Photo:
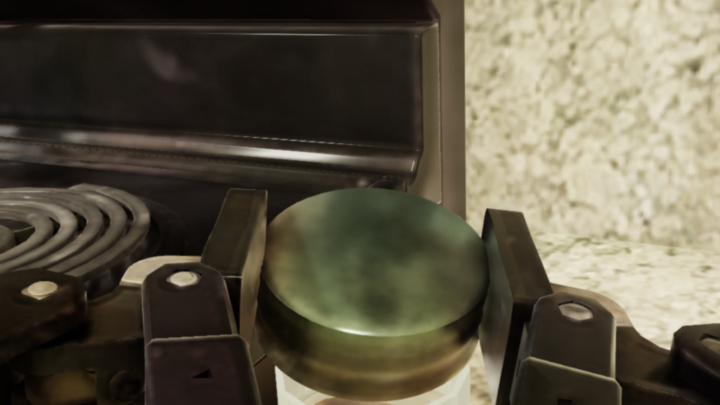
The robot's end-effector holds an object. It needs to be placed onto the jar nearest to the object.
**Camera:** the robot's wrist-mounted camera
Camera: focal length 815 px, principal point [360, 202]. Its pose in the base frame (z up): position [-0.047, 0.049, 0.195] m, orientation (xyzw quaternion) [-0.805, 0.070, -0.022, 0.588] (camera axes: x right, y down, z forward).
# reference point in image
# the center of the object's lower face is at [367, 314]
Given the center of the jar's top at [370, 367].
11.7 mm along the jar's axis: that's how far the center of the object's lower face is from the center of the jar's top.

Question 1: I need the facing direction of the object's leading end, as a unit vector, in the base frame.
[-0.08, 0.30, -0.95]

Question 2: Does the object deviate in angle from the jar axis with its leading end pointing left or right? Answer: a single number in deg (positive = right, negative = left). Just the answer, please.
-7

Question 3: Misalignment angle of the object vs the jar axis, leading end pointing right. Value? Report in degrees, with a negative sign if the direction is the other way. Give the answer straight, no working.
-7

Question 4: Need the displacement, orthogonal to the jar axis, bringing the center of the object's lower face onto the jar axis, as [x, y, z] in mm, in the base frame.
[0.2, 0.0, 0.0]

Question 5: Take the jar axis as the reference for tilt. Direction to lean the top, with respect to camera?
Away from the camera.

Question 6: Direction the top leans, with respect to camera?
Toward the camera.

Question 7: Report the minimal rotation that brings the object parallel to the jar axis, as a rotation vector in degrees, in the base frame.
[-17, -5, 0]

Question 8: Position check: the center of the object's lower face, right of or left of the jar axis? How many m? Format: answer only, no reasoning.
0.000 m
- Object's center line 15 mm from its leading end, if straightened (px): [363, 243]
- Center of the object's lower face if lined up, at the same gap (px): [368, 314]
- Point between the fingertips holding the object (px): [371, 244]
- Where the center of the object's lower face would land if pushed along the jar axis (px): [369, 367]
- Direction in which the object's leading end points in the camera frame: [-0.07, 0.82, 0.56]
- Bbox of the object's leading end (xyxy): [254, 245, 478, 402]
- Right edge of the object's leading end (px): [480, 319]
